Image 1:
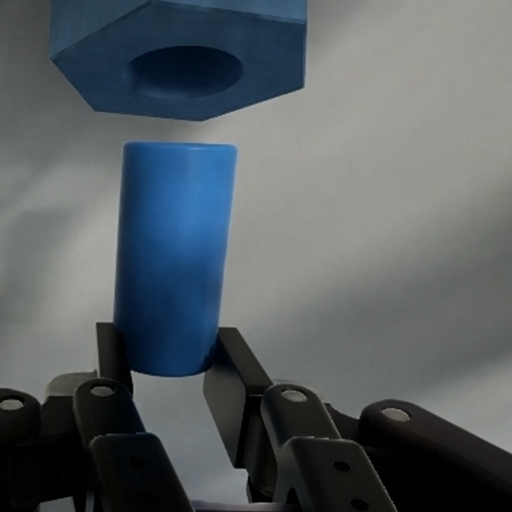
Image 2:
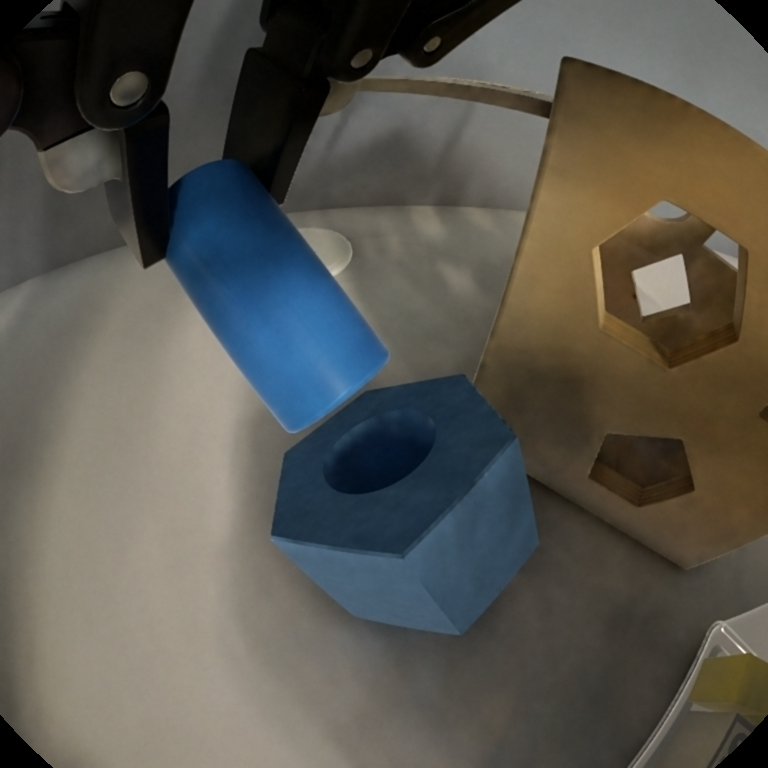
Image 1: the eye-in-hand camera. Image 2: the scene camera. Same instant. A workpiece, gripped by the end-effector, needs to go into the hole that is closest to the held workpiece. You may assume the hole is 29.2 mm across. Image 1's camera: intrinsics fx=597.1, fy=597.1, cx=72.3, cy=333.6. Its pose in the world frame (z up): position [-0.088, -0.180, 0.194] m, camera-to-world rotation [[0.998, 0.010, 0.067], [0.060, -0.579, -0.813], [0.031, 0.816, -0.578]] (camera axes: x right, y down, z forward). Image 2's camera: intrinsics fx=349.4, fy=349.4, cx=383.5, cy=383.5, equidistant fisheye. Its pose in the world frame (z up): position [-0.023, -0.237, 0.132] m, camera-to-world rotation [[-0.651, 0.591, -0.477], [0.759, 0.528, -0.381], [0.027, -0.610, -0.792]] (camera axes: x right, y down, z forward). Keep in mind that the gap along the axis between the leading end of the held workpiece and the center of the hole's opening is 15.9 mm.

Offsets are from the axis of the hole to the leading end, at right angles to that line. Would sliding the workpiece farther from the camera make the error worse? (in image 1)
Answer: Yes

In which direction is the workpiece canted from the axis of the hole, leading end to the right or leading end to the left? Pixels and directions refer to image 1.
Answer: Right

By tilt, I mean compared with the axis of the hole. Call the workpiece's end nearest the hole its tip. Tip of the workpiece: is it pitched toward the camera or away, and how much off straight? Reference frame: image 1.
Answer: Toward, 19°

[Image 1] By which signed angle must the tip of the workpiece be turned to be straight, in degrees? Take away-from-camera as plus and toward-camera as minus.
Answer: +19°

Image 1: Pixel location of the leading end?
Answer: x=179, y=142

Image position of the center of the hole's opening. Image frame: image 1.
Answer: x=181, y=75

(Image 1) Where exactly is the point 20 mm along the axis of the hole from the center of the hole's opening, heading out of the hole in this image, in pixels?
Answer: x=178, y=156

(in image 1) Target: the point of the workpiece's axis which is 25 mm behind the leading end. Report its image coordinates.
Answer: x=171, y=242

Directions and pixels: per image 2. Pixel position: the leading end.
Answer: x=340, y=394

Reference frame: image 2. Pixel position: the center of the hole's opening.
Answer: x=377, y=447

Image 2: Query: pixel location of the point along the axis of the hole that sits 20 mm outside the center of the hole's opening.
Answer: x=339, y=378

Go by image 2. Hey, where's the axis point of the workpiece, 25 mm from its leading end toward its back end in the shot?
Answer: x=272, y=304

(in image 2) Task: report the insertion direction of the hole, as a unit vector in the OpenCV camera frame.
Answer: [0.39, 0.82, 0.42]

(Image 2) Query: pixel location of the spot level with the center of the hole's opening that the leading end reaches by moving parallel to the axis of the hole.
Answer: x=370, y=447

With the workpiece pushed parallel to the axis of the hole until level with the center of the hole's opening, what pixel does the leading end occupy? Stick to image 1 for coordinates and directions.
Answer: x=182, y=79
